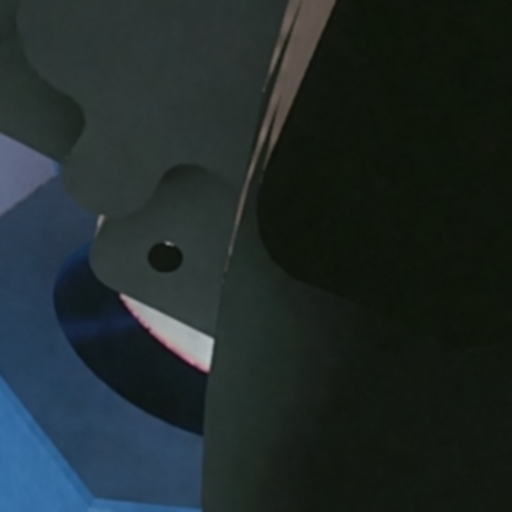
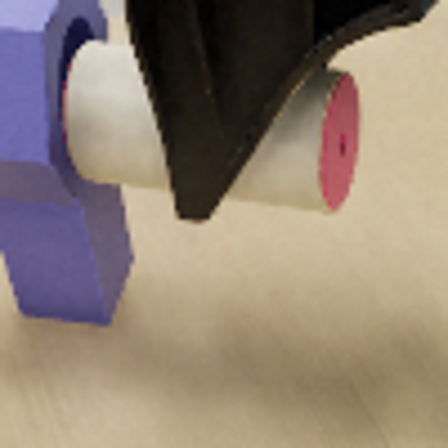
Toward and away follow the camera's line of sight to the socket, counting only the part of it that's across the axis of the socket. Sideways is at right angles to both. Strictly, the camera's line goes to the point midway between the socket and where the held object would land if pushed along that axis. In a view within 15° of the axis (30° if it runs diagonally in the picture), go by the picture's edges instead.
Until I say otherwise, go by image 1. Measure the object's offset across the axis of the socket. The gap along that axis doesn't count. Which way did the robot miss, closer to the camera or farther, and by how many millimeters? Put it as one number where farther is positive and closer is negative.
+6.8 mm
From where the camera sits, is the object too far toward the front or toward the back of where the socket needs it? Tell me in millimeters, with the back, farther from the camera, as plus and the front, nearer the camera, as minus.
+6.8 mm
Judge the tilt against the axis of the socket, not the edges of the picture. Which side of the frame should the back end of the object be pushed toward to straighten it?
Left
